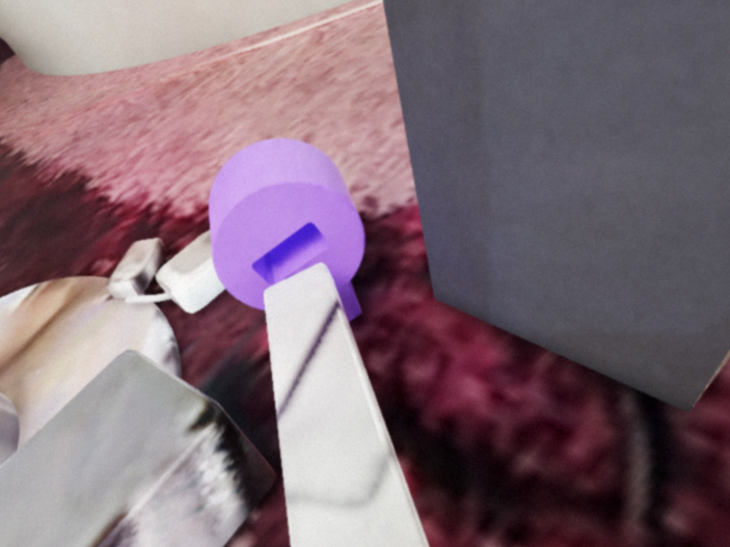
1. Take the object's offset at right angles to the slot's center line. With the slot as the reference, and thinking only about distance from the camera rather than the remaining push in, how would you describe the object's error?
Further from the camera than the target
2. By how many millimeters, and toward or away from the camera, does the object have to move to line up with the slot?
4.6 mm toward the camera.
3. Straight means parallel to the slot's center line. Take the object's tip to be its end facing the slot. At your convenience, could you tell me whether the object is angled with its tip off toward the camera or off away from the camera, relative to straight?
Away
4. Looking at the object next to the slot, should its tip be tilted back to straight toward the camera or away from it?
Its tip should be tilted back toward the camera.
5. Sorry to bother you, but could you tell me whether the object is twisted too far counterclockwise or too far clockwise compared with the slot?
Clockwise
